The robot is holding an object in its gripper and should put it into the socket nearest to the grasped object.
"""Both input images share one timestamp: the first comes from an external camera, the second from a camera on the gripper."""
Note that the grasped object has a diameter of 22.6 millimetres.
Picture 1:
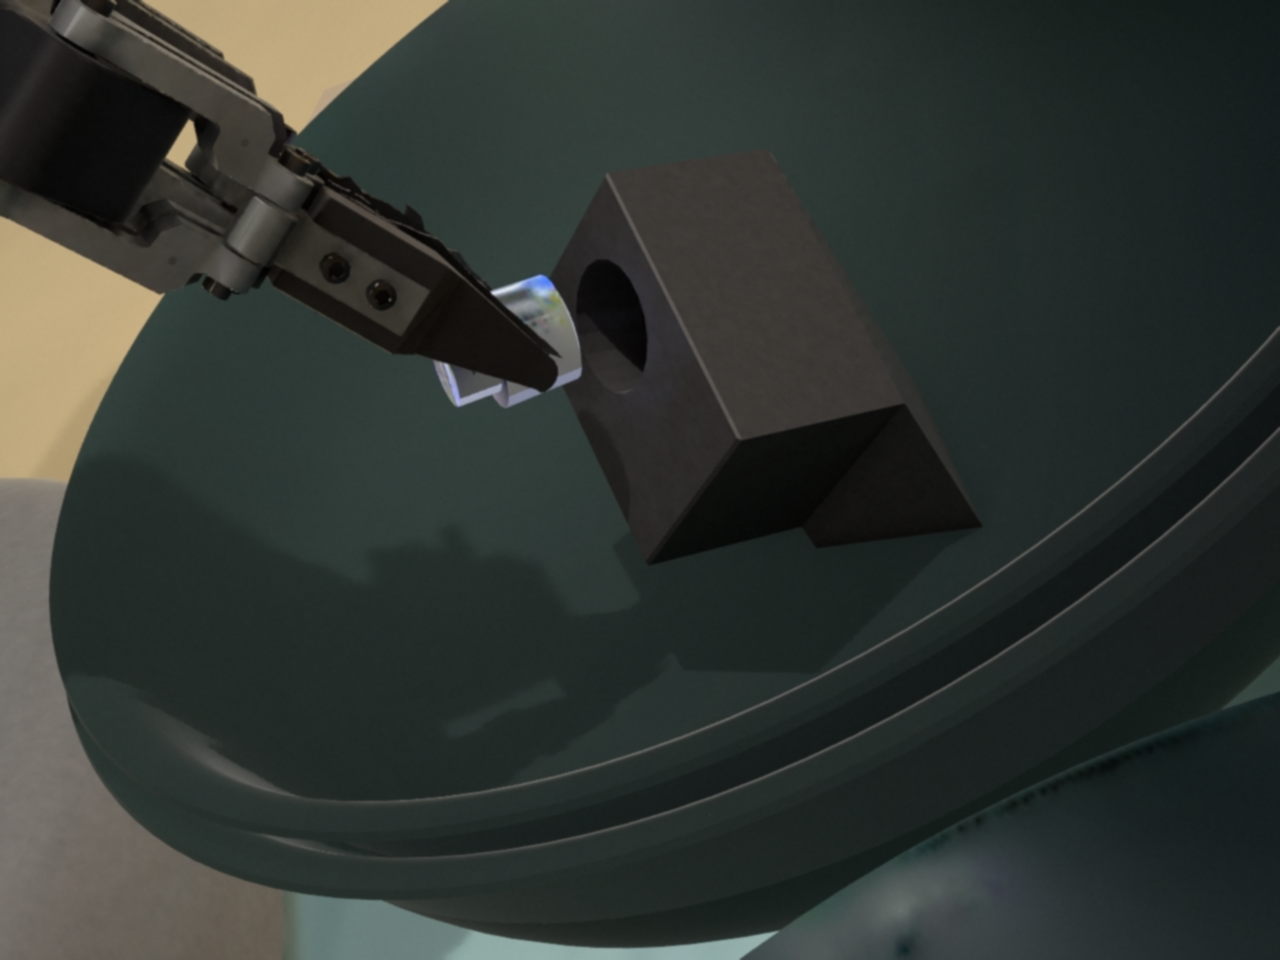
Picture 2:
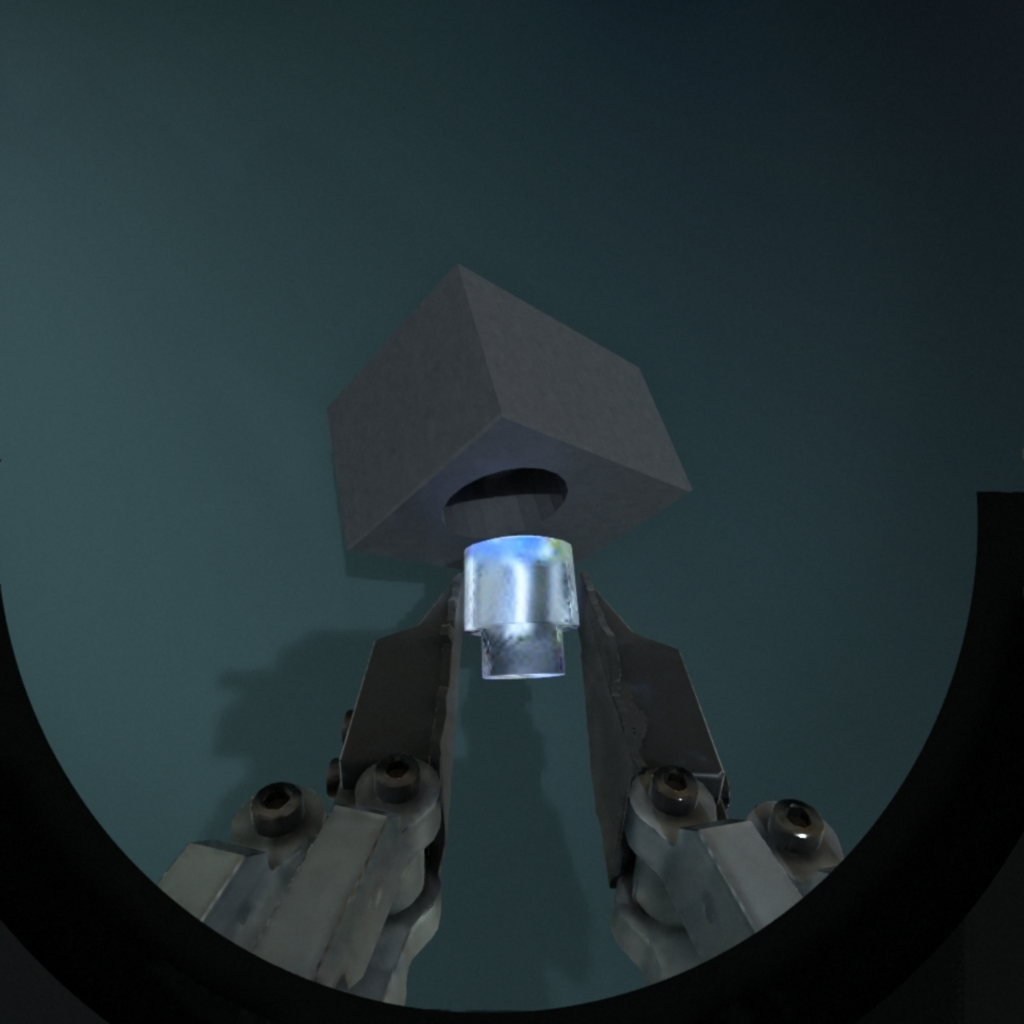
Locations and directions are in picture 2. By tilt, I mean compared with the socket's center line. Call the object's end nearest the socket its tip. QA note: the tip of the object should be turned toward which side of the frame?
Left
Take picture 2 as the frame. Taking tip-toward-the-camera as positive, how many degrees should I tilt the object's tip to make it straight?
-12 degrees
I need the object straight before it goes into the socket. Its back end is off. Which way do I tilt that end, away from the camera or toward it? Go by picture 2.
Toward the camera.
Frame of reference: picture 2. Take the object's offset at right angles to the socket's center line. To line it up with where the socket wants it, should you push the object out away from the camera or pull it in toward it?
Push out
